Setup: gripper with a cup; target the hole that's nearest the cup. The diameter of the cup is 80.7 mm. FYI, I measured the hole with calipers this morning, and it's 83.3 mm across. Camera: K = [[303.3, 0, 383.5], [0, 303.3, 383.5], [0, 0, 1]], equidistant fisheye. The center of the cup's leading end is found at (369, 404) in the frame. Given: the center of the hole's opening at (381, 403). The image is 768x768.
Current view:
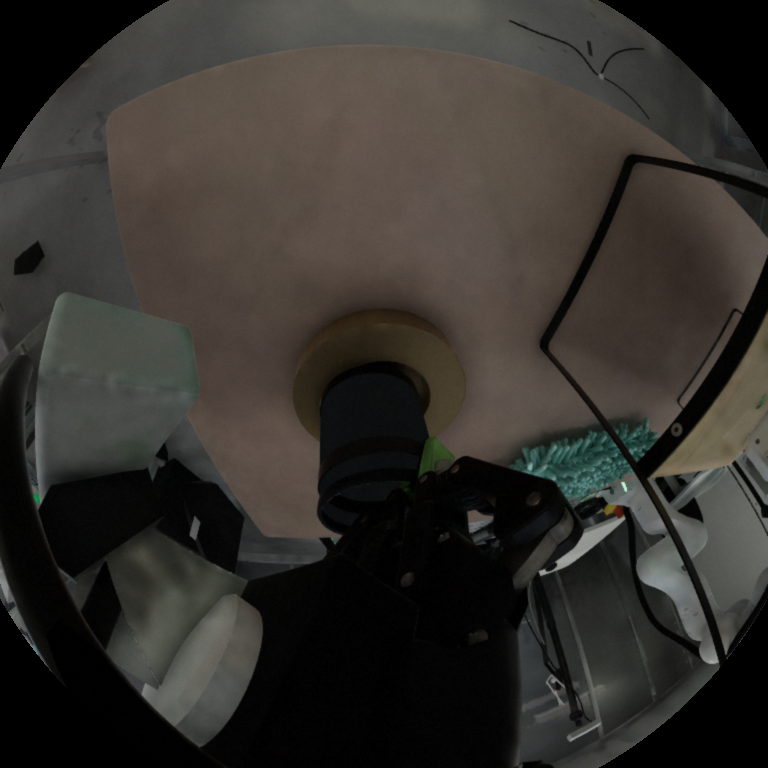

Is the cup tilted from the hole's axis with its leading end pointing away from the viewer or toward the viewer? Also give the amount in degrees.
1° toward

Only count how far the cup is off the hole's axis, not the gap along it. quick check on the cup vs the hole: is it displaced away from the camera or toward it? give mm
toward the camera, 3.7 mm

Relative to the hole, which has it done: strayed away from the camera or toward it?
toward
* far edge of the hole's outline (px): (384, 436)
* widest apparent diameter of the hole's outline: 100 px
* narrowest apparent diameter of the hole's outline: 75 px
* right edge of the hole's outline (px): (430, 397)
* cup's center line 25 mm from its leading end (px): (372, 427)
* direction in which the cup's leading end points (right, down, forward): [-0.12, -0.63, 0.77]
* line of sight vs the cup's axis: 43°
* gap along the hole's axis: 4.2 mm
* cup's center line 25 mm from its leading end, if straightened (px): (371, 426)
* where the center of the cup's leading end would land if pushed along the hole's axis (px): (369, 401)
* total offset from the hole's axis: 10.0 mm
